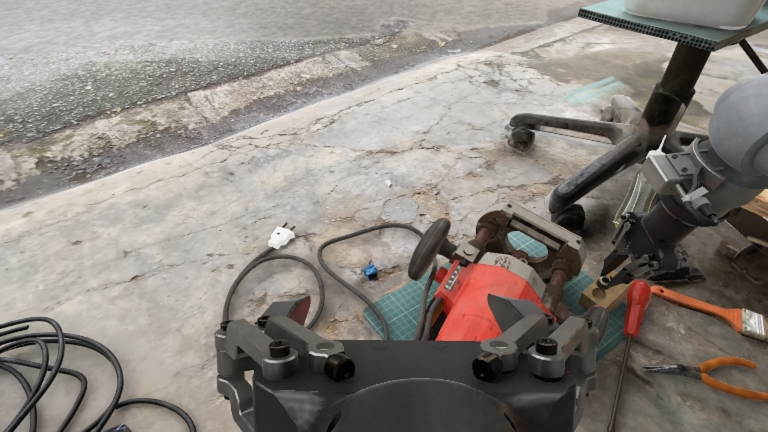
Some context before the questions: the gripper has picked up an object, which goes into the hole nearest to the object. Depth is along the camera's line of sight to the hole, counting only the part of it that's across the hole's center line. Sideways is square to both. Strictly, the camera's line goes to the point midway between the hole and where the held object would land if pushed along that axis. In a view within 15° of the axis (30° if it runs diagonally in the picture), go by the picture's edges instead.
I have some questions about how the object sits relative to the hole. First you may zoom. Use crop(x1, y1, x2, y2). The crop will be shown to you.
crop(540, 250, 640, 350)
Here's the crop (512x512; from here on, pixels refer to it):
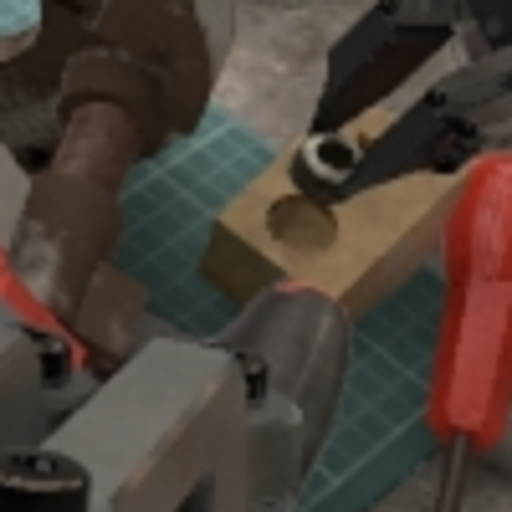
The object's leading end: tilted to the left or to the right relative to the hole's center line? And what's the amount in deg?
left, 9°
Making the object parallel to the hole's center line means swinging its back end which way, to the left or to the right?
left
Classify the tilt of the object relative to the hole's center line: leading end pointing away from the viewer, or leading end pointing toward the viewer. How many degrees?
Can't tell exactly from this view: somewhere between 11° toward and 21° away. I'd look again from closer, or from another side.
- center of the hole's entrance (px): [302, 222]
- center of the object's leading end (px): [322, 176]
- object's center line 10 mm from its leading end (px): [332, 160]
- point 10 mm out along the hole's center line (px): [305, 209]
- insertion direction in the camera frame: [0.30, 0.56, 0.77]
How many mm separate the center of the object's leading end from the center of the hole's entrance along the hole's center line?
Unclear from this far: roughly 0 to 47 mm. A closer look would help.
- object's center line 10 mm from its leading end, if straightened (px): [325, 162]
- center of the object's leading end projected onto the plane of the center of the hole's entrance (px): [311, 220]
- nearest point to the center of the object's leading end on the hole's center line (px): [312, 179]
